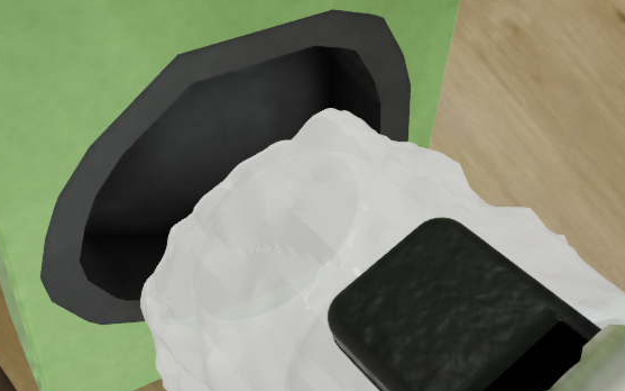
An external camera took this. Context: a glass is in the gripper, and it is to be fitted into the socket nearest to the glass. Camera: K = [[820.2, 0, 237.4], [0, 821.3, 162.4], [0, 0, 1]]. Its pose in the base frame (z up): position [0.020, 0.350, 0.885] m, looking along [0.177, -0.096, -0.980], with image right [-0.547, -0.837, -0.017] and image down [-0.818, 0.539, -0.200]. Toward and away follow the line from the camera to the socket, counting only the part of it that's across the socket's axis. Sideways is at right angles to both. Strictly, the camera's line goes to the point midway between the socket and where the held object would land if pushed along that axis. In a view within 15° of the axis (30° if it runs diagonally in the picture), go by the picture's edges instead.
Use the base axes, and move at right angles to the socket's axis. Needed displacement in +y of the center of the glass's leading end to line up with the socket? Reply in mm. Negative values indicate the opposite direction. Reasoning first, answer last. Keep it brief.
Move right ≈ 1.1 mm, along [0.05, -0.99, 0.09]
Move away from the camera ≈ -10.0 mm, along [-0.50, -0.10, -0.86]
y: 1.1 × -0.99 + -10.0 × -0.1 = -0.1 mm
Final answer: -0.1
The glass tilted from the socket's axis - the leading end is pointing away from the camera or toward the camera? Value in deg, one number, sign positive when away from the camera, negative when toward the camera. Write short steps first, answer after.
If it were straight, the glass would be seen about 55° from end-on
It's seen about 55° from end-on
Its back end leans 55 - 55 = 0°
Final answer: 0
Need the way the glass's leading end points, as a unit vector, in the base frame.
[0.85, 0.12, -0.52]
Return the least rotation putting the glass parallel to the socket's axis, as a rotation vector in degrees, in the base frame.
[-4, -1, -6]
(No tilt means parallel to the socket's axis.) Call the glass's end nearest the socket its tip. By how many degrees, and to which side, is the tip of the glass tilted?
7° to the left
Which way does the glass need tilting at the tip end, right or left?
Right
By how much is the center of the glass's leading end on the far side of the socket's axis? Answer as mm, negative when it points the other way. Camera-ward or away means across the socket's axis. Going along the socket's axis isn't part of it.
10.0
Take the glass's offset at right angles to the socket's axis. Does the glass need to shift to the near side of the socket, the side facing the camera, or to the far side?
near
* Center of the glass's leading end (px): (269, 235)
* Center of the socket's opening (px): (242, 188)
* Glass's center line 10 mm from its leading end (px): (301, 268)
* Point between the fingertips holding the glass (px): (399, 355)
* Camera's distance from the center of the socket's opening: 14.7 cm
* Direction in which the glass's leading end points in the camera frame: [-0.56, -0.52, 0.65]
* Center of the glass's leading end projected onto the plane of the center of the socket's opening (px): (257, 219)
